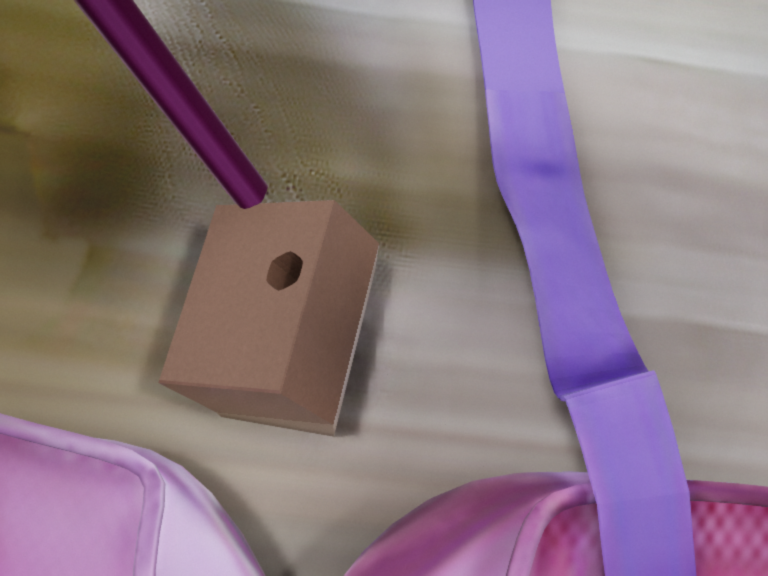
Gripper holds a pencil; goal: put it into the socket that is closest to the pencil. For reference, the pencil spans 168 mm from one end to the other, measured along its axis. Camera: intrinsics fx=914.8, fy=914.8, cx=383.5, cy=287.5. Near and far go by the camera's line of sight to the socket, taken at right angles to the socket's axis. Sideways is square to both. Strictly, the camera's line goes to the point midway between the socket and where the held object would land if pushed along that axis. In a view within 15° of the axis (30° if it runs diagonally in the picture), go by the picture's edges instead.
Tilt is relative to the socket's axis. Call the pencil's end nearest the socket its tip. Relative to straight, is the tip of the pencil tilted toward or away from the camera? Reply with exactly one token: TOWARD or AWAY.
AWAY
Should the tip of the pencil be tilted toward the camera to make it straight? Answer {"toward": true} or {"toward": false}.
{"toward": true}
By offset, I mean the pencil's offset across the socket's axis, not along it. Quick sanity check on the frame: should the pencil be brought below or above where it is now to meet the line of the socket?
Below
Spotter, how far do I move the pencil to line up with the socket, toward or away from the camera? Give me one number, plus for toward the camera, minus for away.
-2.0 mm
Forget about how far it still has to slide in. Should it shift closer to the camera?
No
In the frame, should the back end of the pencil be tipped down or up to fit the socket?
down
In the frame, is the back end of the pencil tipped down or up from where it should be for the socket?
up
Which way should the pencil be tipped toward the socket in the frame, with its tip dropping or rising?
rising
